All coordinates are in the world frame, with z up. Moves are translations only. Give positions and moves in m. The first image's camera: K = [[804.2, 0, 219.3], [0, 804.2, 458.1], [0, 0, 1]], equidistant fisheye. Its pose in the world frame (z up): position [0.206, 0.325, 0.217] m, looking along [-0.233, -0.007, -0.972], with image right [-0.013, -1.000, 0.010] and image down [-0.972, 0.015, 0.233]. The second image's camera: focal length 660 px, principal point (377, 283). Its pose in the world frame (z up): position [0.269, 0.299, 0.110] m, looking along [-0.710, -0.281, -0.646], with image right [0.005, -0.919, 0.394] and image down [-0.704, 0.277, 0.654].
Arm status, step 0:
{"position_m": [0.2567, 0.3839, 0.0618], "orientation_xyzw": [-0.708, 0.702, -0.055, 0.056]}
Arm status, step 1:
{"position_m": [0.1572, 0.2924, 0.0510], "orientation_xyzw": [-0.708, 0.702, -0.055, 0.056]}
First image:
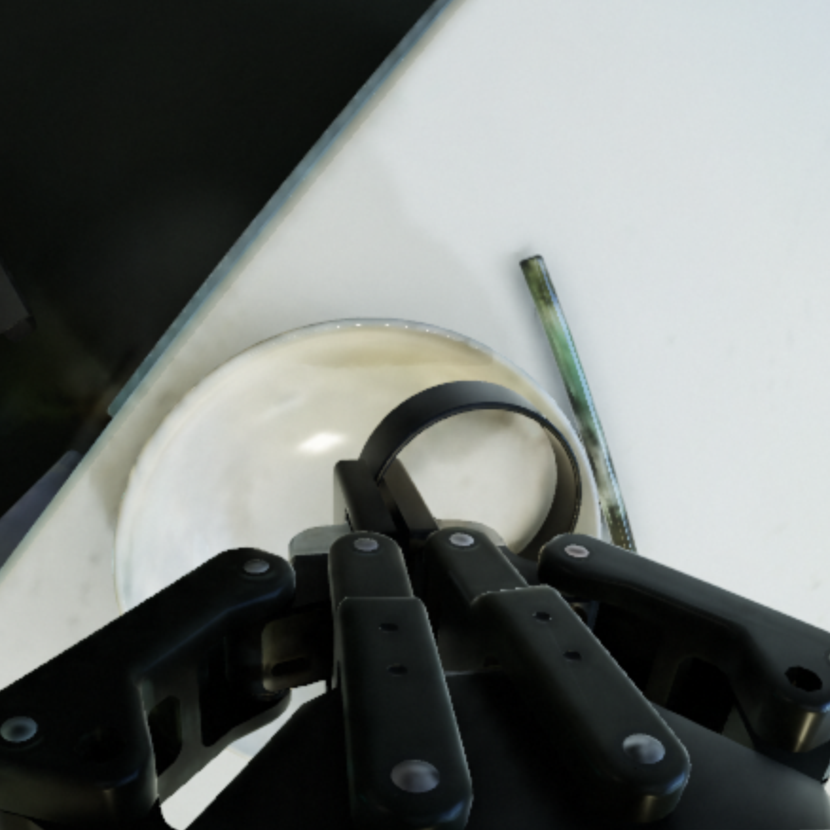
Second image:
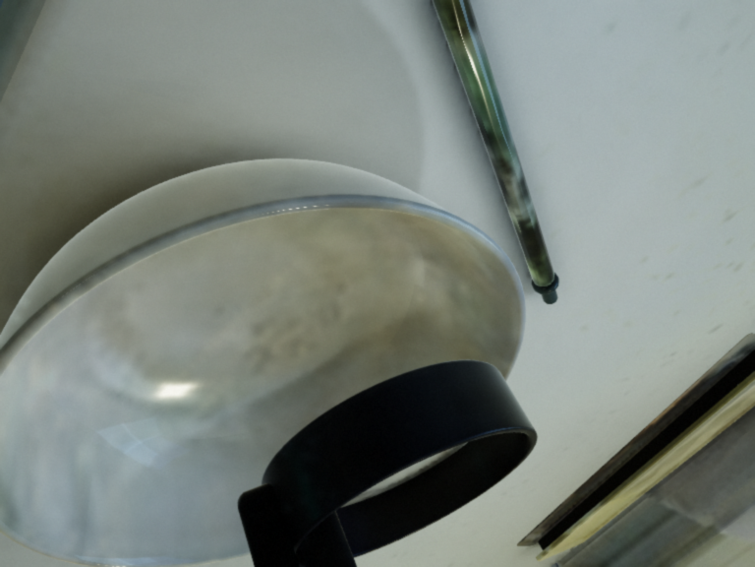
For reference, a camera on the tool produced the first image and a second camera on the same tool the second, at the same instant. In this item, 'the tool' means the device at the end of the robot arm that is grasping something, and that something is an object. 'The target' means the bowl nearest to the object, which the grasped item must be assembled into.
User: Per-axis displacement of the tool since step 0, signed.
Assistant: [-0.0995, -0.0915, -0.0108]
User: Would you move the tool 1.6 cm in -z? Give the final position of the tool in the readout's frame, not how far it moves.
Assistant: [0.1572, 0.2924, 0.0350]
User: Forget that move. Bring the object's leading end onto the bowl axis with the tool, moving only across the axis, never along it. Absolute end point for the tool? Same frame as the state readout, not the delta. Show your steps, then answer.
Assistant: Now at [0.1572, 0.2924, 0.0510]
Move by [-0.0350, 0.0139, 0.0000]
x: 0.1572 - 0.0350 = 0.1222
y: 0.2924 + 0.0139 = 0.3063
z: 0.0510 + 0.0000 = 0.0510
Answer: [0.1222, 0.3063, 0.0510]
